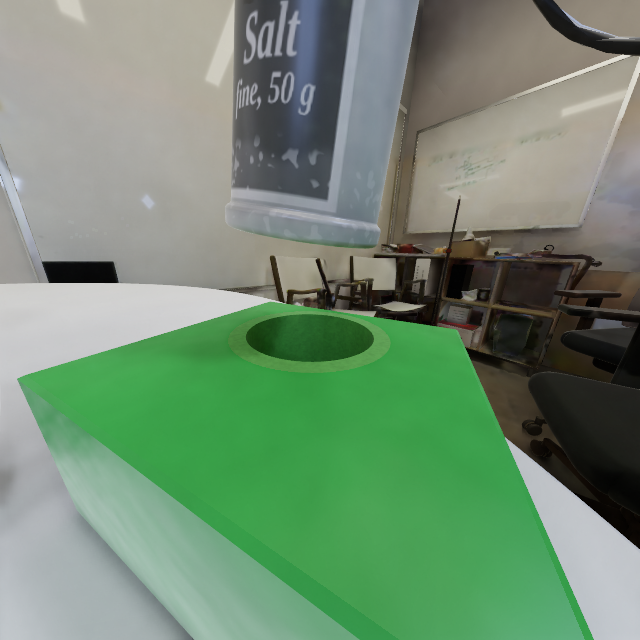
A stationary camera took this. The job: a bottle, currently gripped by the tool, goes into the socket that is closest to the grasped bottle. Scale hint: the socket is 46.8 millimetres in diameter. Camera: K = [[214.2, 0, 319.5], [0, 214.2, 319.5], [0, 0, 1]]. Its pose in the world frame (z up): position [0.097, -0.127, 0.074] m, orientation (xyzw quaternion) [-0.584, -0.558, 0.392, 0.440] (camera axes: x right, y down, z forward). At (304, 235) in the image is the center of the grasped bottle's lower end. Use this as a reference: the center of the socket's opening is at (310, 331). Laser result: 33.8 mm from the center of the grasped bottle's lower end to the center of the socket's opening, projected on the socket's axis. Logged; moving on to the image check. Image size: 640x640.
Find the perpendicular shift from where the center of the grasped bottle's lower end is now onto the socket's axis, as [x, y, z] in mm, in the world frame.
[-3.2, 2.8, 0.0]
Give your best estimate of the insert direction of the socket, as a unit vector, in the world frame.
[0.00, 0.00, -1.00]
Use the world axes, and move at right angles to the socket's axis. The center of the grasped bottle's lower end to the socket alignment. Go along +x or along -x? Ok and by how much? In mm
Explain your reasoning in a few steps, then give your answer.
Move right ≈ 2.7 mm, along [0.02, 1.00, 0.00]
Move to the far side ≈ 3.2 mm, along [-1.00, 0.02, 0.00]
x: 2.7 × 0.02 + 3.2 × -1.0 = -3.1 mm
=> 3.1 mm -x
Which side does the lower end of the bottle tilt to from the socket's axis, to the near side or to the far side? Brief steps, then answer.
If it were straight, the bottle would be seen about 94° from end-on
It's seen about 86° from end-on
Its upper end leans 94 - 86 = 8° to the near side, so its lower end points to the far side
=> far side
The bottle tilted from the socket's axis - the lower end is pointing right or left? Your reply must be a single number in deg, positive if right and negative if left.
-6
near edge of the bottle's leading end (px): (300, 243)
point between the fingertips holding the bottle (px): (318, 59)
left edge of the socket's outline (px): (248, 330)
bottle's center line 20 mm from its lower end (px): (312, 159)
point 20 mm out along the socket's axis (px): (311, 278)
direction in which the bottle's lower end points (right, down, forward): [-0.14, 0.90, 0.42]
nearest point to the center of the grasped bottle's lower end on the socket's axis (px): (312, 236)
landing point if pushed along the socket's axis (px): (303, 334)
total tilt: 10°
